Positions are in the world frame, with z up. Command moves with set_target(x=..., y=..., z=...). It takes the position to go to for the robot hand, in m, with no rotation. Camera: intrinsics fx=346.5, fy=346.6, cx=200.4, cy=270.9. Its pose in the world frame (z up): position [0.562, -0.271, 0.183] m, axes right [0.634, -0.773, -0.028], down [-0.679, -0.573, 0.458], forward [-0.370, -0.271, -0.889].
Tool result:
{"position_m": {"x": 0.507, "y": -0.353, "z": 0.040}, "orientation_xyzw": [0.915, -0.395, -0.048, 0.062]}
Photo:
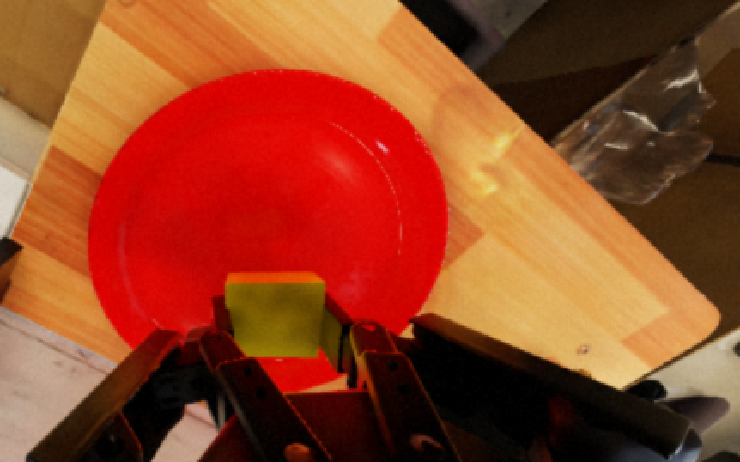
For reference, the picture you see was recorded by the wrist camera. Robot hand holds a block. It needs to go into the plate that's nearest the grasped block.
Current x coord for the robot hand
0.507 m
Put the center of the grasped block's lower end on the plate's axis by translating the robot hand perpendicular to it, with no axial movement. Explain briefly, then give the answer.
Now at {"x": 0.507, "y": -0.353, "z": 0.040}
Move by {"x": 0.008, "y": 0.011, "z": 0.000}
x: 0.507 + 0.008 = 0.515
y: -0.353 + 0.011 = -0.342
z: 0.040 + 0.000 = 0.040
=> set_target(x=0.515, y=-0.342, z=0.040)
